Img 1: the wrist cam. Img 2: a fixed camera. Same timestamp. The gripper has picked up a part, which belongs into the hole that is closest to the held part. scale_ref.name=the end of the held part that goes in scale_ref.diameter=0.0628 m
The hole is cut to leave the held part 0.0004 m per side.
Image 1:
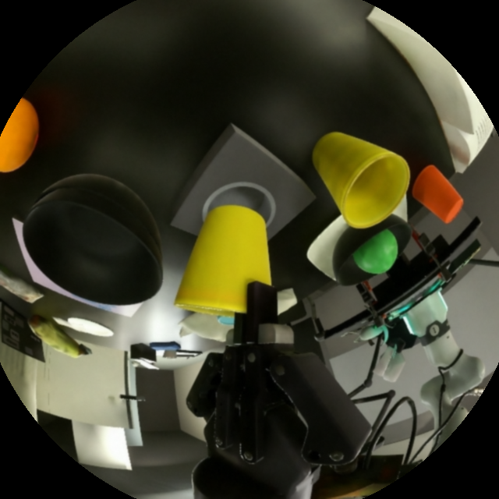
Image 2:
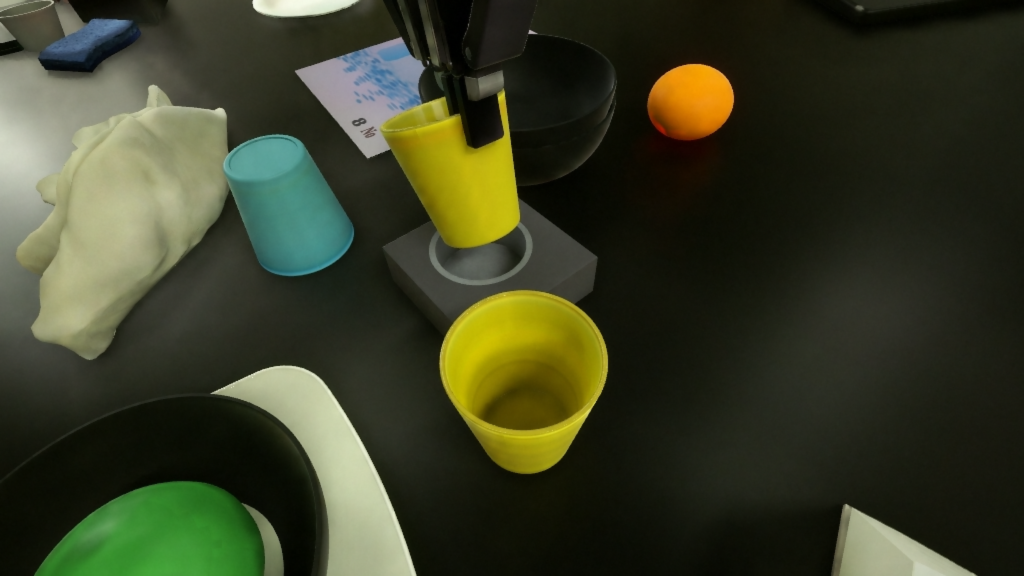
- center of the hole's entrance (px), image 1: [239, 214]
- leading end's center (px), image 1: [235, 222]
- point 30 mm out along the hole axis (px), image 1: [244, 236]
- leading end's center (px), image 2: [482, 228]
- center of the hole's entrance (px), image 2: [480, 245]
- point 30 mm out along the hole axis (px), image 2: [476, 213]
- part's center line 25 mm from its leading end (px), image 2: [470, 195]
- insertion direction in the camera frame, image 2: [0.03, 0.64, 0.77]
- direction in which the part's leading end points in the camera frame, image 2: [0.26, 0.82, 0.51]
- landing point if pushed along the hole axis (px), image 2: [483, 240]
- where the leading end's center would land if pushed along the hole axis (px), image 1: [234, 214]
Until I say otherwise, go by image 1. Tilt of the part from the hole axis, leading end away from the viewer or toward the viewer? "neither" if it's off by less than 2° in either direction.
toward
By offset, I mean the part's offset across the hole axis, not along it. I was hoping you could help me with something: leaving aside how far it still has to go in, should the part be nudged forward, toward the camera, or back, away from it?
back
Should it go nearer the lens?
No
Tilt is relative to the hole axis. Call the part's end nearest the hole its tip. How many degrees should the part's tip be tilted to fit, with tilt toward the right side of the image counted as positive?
-17°
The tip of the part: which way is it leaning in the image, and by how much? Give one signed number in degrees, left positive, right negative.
-17°
